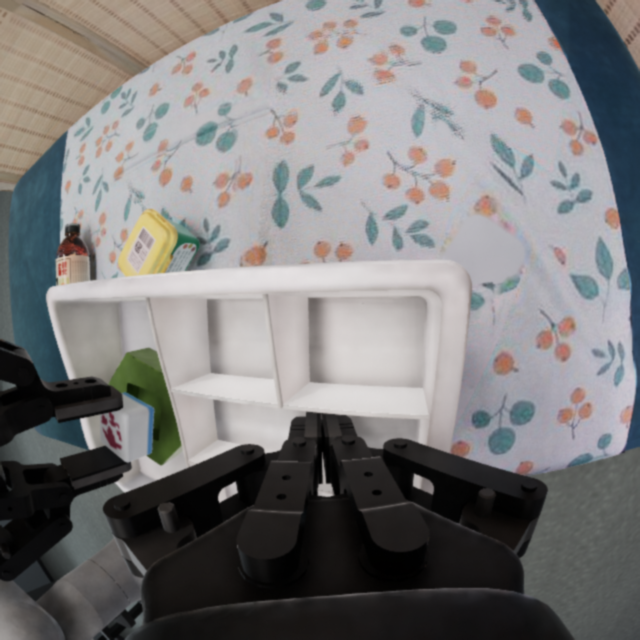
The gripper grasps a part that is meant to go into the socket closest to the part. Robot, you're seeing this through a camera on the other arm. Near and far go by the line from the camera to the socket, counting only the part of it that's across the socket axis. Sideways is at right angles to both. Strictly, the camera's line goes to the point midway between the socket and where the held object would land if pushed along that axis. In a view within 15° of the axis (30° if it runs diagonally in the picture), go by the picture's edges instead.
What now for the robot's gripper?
Tilt the part's back end 6 deg down in the image and 7 deg towards the camera, pivoting on its leading end. Move the part 5 mm up in the image and 9 mm away from the camera. Then push it straight in.
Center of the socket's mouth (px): [141, 411]
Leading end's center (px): [138, 421]
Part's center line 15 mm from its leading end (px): [117, 428]
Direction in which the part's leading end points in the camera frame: [0.43, -0.04, 0.90]
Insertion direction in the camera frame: [0.28, -0.09, 0.95]
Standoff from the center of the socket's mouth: 12 mm
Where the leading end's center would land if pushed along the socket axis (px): [152, 415]
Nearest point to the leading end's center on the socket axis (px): [127, 417]
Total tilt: 9 deg
